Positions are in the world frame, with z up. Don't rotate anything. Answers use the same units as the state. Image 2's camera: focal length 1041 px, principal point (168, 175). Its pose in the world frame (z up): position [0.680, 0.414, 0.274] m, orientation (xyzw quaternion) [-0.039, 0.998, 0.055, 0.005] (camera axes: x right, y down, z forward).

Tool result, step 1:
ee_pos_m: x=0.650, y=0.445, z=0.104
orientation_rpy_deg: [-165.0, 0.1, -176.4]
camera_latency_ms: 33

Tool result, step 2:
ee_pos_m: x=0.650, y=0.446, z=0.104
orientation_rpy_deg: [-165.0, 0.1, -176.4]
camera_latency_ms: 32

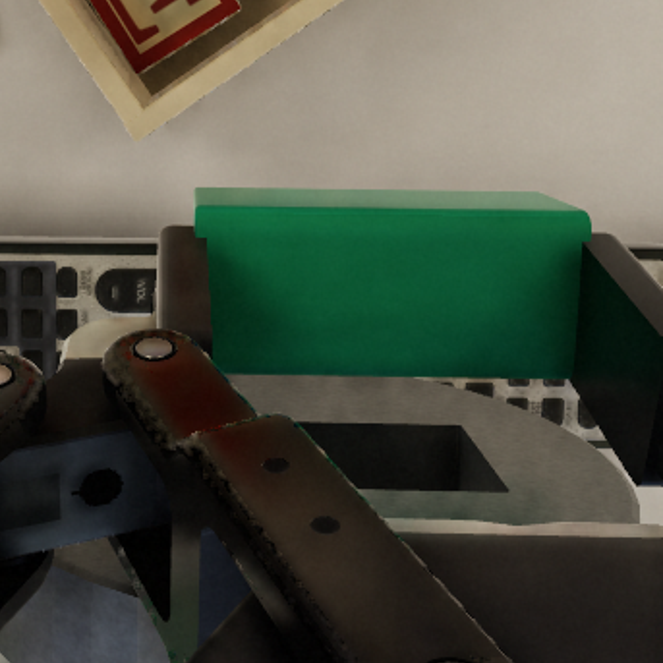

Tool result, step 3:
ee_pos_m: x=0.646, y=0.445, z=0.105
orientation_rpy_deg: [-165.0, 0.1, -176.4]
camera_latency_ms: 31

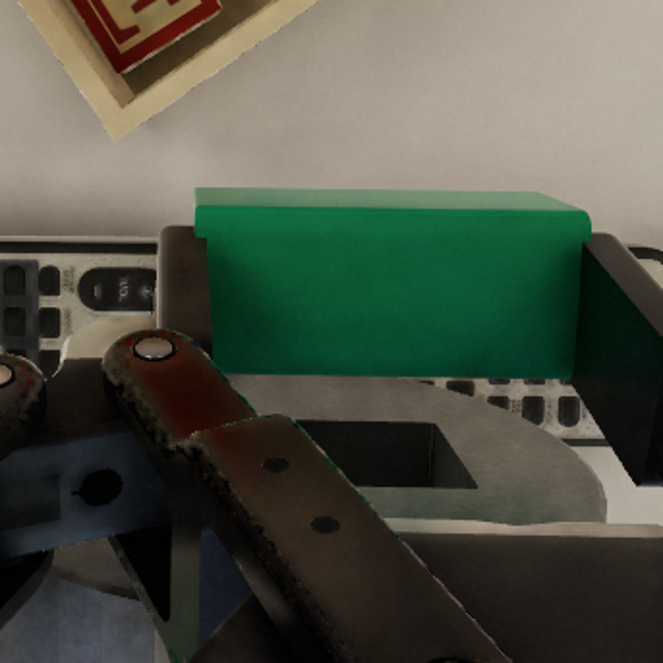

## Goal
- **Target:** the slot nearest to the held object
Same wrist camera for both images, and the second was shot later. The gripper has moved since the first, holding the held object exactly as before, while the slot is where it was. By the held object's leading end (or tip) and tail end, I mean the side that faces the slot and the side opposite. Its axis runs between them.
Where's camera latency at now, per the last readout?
31 ms

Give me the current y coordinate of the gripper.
0.445 m

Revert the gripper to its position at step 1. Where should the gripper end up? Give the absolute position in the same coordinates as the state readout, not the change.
x=0.650, y=0.445, z=0.104
